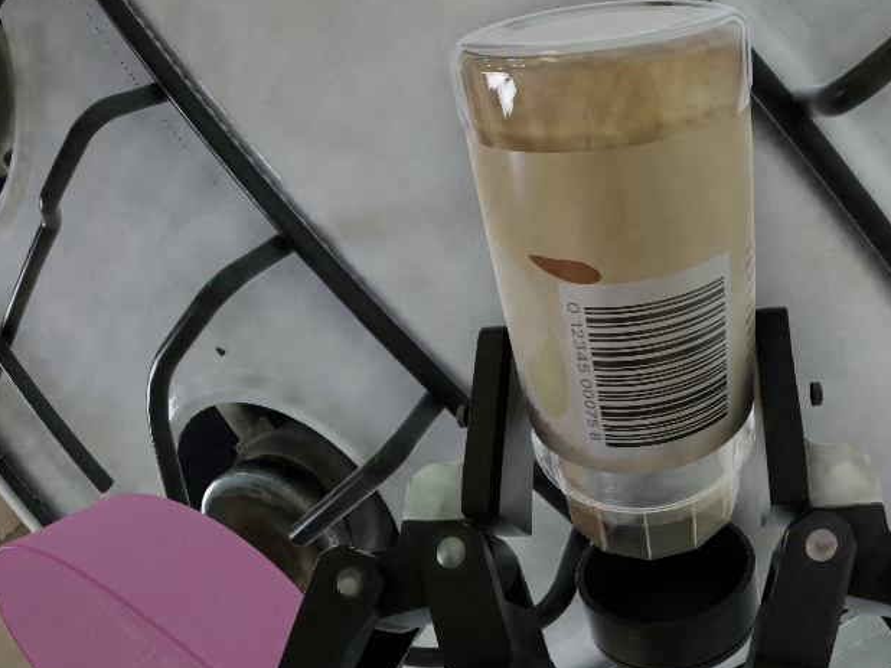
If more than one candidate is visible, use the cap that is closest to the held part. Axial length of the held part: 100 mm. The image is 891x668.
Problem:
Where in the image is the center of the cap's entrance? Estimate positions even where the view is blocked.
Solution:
(665, 563)
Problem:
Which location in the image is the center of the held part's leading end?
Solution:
(652, 491)
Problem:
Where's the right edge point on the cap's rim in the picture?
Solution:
(746, 547)
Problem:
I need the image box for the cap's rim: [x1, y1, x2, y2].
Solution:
[583, 513, 747, 622]
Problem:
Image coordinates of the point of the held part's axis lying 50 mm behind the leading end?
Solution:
(629, 301)
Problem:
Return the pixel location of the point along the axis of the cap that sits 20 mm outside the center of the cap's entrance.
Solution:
(653, 499)
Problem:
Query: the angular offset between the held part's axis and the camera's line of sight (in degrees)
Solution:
42°
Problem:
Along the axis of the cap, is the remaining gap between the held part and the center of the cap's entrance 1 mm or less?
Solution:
no
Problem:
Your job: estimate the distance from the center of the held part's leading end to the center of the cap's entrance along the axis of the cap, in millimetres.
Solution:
23.9 mm
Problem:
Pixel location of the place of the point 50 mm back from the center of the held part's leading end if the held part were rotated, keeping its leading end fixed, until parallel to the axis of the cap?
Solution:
(613, 279)
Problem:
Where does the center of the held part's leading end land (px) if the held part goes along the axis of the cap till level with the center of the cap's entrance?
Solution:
(666, 569)
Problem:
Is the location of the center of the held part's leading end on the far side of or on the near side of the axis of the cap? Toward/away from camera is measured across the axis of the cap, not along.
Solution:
near side
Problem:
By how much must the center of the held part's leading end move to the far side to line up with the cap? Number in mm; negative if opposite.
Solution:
+2.3
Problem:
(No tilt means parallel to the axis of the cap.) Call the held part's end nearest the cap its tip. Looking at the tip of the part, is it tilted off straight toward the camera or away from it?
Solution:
Away
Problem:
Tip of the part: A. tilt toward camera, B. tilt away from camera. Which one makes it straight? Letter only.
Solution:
A
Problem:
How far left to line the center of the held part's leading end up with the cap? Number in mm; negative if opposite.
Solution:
0.0
